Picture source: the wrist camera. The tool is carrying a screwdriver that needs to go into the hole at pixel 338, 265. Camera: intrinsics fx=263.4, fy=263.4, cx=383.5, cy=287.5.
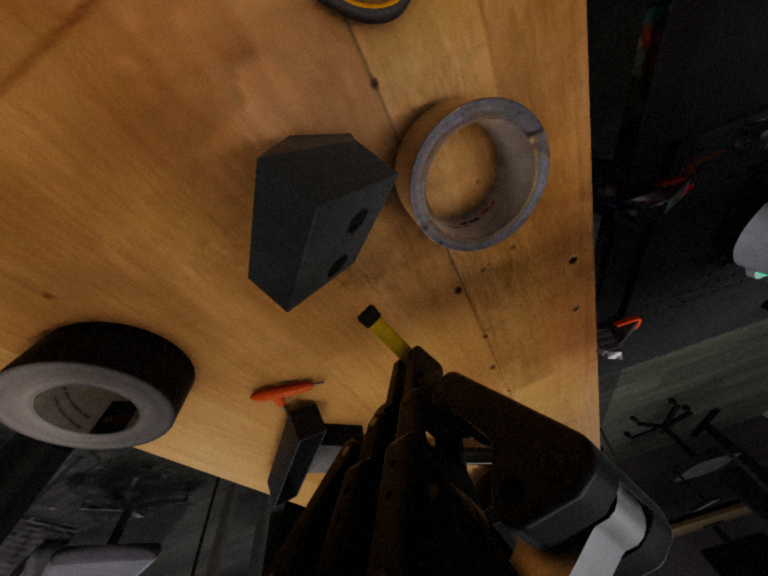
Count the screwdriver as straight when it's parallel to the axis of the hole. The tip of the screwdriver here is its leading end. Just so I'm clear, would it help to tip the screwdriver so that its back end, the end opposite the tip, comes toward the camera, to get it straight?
Yes

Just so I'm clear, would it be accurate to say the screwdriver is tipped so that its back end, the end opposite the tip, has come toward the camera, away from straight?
No

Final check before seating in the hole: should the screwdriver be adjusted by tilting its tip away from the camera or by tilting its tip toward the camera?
It should be adjusted by tilting its tip 8° away from the camera.

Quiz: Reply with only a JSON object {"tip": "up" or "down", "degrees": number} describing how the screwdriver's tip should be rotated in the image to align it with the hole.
{"tip": "down", "degrees": 5}

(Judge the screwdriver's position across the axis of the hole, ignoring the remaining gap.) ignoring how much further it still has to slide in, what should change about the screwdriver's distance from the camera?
make it farther

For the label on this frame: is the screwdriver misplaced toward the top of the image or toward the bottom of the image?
Bottom
